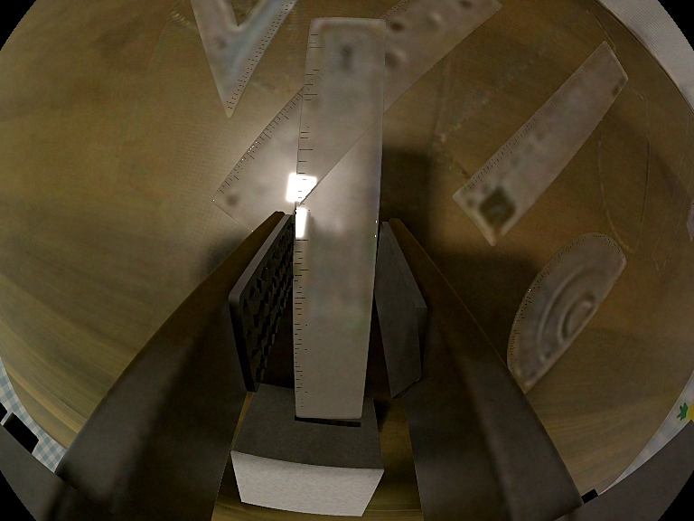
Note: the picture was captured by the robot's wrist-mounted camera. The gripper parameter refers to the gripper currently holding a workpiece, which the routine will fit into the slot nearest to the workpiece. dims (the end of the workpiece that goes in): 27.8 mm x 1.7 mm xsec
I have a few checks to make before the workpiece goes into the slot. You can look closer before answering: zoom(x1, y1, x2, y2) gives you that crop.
zoom(190, 190, 500, 500)
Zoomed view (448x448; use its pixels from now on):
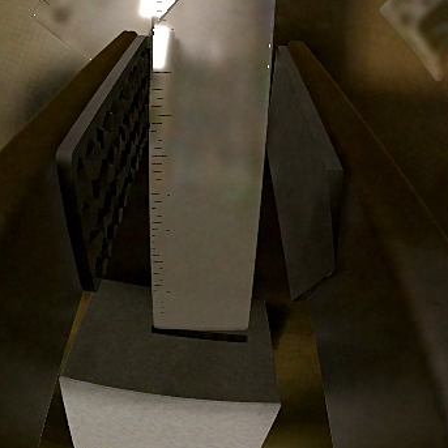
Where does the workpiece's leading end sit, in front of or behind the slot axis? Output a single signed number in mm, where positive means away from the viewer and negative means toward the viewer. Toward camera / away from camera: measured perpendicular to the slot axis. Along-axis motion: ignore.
0
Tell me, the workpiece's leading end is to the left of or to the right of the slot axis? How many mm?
0 mm
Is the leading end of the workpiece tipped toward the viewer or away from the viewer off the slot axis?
Toward
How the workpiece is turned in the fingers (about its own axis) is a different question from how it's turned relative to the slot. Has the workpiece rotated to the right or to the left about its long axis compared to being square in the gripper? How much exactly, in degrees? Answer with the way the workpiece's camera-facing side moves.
0°
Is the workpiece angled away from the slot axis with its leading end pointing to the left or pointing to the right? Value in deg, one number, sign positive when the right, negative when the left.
+6
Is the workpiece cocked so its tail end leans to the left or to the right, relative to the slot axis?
Left
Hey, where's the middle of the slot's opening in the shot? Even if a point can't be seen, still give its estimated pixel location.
(199, 335)
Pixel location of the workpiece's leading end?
(200, 329)
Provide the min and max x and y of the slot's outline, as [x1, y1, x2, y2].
[150, 325, 248, 343]
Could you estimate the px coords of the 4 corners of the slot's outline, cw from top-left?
(151, 325), (247, 335), (248, 343), (150, 332)
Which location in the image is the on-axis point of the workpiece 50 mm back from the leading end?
(205, 176)
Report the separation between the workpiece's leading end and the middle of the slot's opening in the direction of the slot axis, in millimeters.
3 mm
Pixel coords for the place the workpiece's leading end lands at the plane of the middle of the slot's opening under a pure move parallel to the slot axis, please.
(199, 335)
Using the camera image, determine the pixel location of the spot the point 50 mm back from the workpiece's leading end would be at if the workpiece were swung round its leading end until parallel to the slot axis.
(226, 183)
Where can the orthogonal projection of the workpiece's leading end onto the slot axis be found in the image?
(200, 328)
